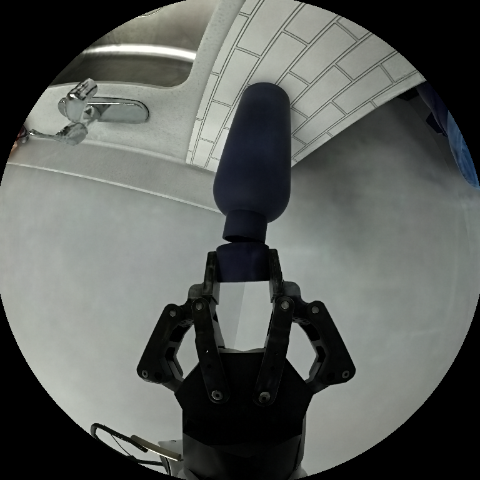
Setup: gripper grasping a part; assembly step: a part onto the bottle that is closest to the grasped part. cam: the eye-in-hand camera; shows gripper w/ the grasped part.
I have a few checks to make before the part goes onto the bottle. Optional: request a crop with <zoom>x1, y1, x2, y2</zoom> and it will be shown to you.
<zoom>200, 210, 300, 310</zoom>
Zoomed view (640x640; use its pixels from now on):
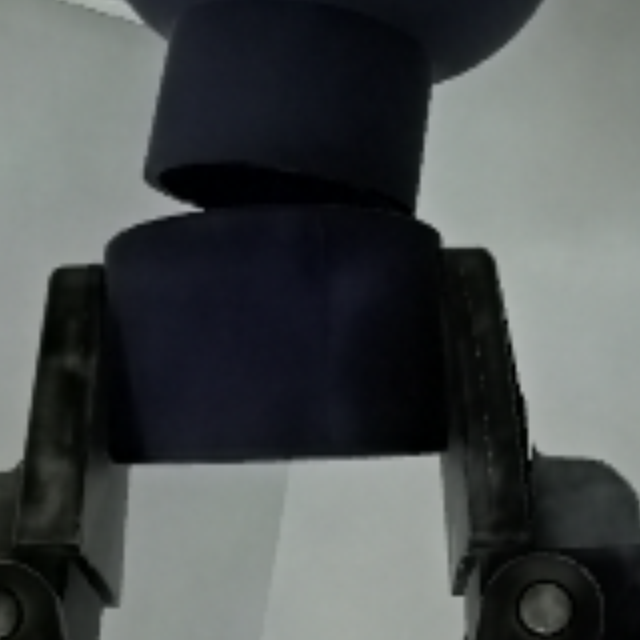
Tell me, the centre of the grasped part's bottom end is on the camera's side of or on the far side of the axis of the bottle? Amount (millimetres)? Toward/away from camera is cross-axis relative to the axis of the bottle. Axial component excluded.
Can't tell exactly from this view: probably between 10.0 mm to the camera's side and 1.0 mm to the far side. A closer look or another angle would help.
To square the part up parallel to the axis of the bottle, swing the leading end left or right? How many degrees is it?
11° right
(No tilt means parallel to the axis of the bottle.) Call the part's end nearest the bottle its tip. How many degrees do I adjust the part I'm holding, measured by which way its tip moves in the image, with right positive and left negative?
11°
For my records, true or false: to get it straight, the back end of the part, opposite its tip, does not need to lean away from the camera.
False
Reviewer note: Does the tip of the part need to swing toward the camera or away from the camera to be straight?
The tip needs to swing 2° toward the camera.
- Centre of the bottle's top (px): (277,200)
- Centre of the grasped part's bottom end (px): (272,243)
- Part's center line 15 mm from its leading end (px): (276,361)
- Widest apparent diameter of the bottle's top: 276 px
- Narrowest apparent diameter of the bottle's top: 60 px
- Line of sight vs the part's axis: 78°
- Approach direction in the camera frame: [0.16, -0.96, 0.22]
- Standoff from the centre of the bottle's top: 6.8 mm
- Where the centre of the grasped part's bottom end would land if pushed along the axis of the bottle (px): (281,191)
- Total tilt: 11°
